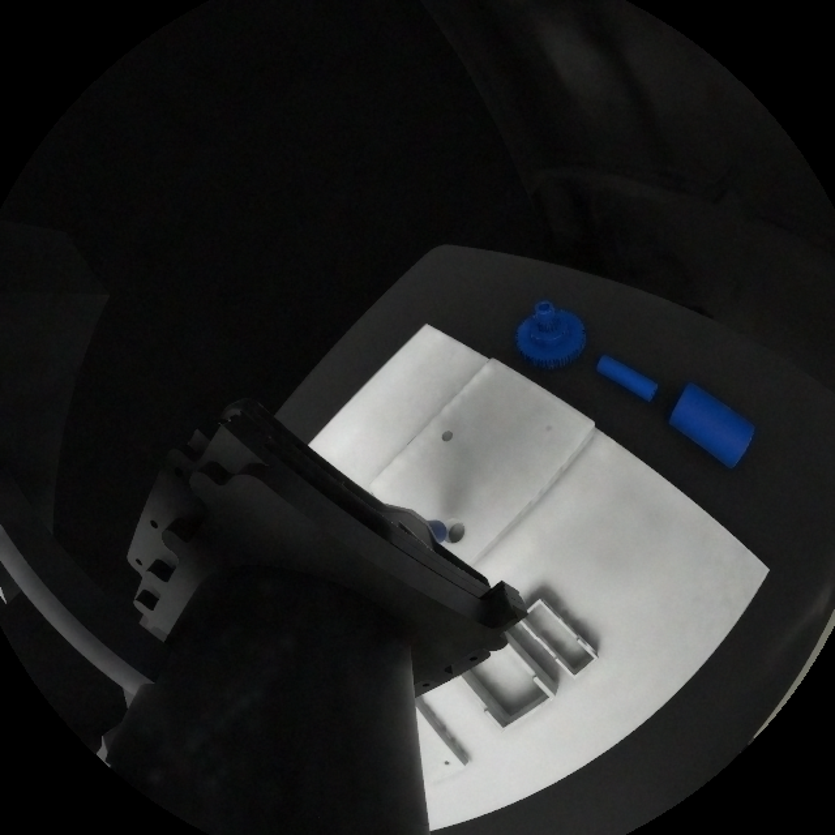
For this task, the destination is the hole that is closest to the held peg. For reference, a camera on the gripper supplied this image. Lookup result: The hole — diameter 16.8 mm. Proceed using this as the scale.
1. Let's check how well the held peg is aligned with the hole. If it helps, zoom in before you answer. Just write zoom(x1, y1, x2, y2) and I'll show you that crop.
zoom(360, 460, 500, 600)
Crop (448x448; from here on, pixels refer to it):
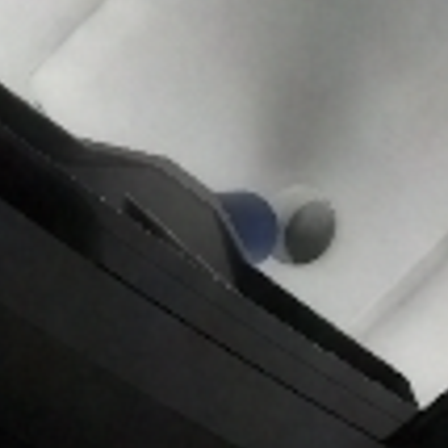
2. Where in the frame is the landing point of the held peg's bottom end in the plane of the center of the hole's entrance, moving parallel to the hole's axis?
x=280, y=244
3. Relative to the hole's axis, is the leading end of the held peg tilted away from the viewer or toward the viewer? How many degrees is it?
Unclear from this view: probably between 12° toward and 21° away. A closer look or another angle would help.
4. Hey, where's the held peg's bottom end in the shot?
x=241, y=229
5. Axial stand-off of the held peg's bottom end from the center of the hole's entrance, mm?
19.7 mm
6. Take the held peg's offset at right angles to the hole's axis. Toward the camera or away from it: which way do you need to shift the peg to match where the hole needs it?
Toward
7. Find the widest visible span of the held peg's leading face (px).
79 px
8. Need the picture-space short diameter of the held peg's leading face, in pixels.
74 px
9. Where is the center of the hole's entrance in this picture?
x=297, y=225
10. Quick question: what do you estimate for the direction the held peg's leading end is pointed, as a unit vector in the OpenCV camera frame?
[0.44, 0.26, 0.86]
